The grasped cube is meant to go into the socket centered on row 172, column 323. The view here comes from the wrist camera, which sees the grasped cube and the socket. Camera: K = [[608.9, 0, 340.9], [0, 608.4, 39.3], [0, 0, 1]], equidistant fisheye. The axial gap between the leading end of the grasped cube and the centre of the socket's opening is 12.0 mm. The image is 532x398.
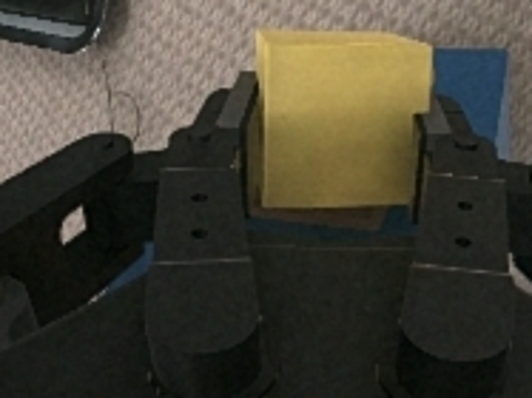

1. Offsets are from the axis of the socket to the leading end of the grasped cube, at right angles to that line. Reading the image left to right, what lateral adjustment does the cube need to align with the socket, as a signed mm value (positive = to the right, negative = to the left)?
-1 mm
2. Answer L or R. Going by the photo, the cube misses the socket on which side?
R
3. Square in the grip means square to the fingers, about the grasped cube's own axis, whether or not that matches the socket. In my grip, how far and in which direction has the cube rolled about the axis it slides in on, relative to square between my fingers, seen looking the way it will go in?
10° counterclockwise
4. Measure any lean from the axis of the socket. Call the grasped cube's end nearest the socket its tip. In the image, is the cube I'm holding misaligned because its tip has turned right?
No
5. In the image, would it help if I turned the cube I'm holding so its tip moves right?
Yes
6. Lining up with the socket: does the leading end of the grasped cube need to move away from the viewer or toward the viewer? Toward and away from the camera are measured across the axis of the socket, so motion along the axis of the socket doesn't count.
Away
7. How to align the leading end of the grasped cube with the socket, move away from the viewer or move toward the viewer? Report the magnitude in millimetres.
Away, 22 mm
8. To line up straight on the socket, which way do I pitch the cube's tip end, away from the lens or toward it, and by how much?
Away from the lens, 18°
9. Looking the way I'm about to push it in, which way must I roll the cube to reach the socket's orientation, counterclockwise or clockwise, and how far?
Clockwise, 29°.
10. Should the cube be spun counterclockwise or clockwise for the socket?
Clockwise
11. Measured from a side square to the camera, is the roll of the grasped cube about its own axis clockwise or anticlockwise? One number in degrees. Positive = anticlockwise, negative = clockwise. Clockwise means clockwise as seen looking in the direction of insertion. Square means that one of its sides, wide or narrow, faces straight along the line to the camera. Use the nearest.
11
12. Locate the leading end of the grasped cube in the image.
(331, 182)
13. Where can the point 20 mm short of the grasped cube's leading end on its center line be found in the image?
(334, 103)
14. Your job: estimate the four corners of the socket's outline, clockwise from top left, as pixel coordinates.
(288, 134), (400, 141), (368, 220), (239, 205)
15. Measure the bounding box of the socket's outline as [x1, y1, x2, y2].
[239, 134, 400, 220]
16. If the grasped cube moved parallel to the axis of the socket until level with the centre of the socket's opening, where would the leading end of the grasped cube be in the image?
(337, 219)
